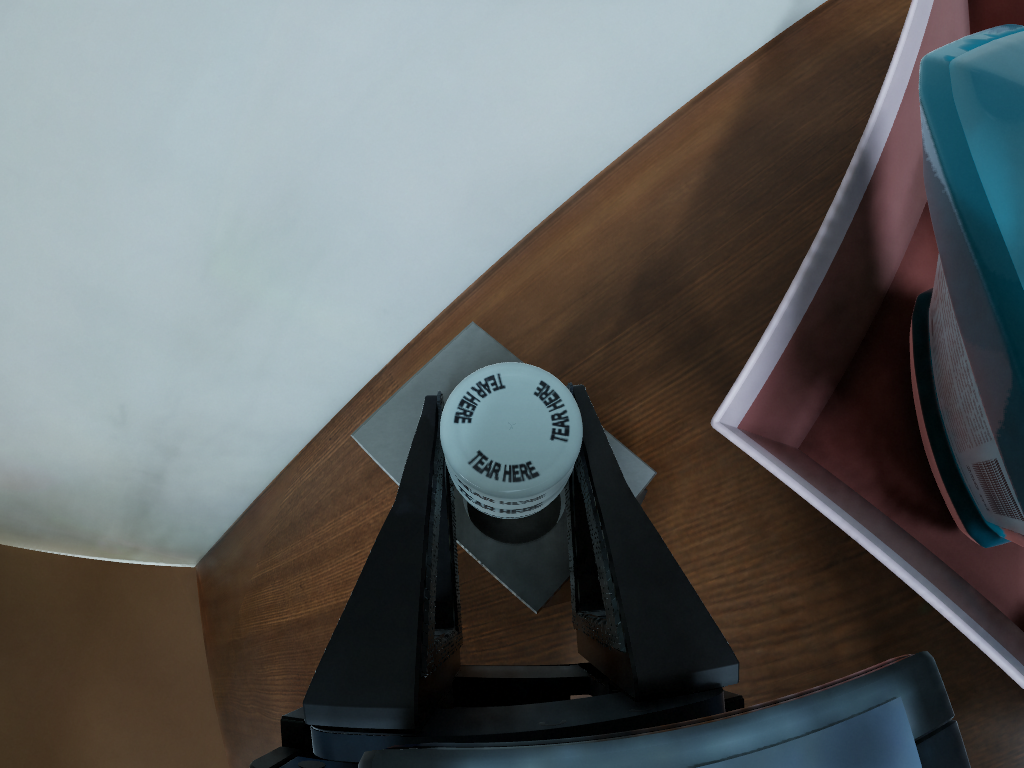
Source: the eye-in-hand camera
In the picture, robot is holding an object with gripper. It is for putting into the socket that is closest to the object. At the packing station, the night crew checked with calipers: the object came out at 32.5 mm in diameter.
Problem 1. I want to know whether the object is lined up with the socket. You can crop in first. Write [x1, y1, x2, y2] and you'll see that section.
[380, 360, 610, 590]
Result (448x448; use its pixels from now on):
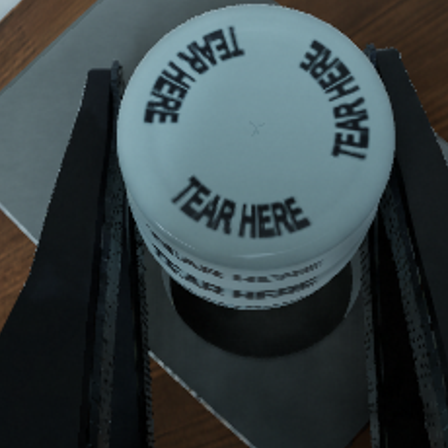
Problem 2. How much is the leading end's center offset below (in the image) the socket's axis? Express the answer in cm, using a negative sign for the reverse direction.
-0.29
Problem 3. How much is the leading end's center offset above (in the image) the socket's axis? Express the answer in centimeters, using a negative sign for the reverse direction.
0.29
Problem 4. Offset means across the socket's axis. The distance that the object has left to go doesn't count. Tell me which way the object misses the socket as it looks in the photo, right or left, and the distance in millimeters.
Left, 1.9 millimeters
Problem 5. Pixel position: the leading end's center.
(252, 199)
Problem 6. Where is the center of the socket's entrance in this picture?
(262, 256)
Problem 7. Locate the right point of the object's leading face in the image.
(364, 199)
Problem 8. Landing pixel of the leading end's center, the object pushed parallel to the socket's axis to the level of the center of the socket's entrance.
(251, 239)
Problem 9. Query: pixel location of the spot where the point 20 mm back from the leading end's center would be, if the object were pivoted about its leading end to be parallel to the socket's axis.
(253, 156)
